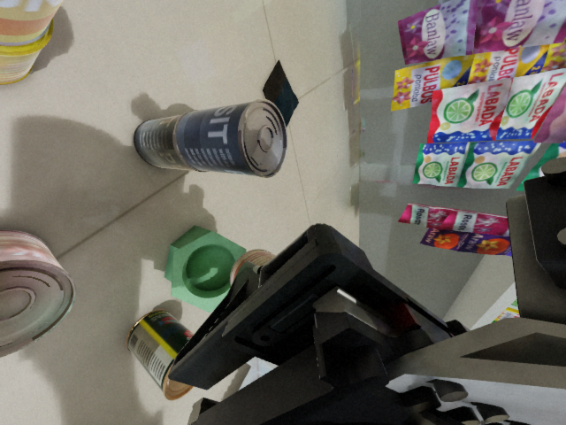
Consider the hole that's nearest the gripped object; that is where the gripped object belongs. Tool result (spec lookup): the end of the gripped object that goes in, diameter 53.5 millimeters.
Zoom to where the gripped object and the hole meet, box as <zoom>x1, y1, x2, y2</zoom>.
<zoom>130, 140, 350, 360</zoom>
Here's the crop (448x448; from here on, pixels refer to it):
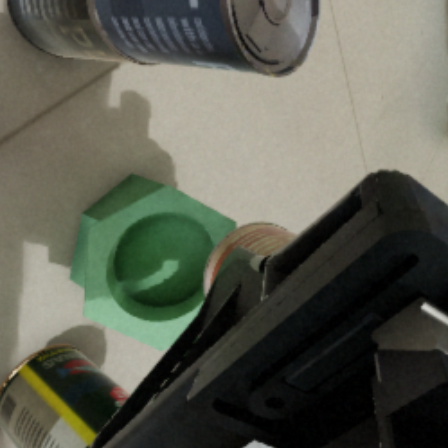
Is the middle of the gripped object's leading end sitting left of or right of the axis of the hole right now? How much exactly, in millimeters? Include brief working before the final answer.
Leading end at (257, 275), hole at (165, 266)
Gap along the axis ≈ 34.9 mm
Pushed straight in, it lands at (245, 264)
Its miss has a component of 80.3 px right
Scale that way ≈ 1.82 px/mm
Offset = 80.3 / 1.82 = 44.1 mm
Answer: 44.1 mm right
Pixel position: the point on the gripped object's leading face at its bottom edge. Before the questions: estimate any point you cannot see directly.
(255, 330)
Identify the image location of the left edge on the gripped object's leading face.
(202, 280)
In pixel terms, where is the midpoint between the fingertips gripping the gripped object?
(299, 275)
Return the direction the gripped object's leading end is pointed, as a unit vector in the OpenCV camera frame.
[-0.41, 0.05, 0.91]
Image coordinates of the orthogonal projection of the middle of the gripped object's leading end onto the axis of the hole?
(164, 278)
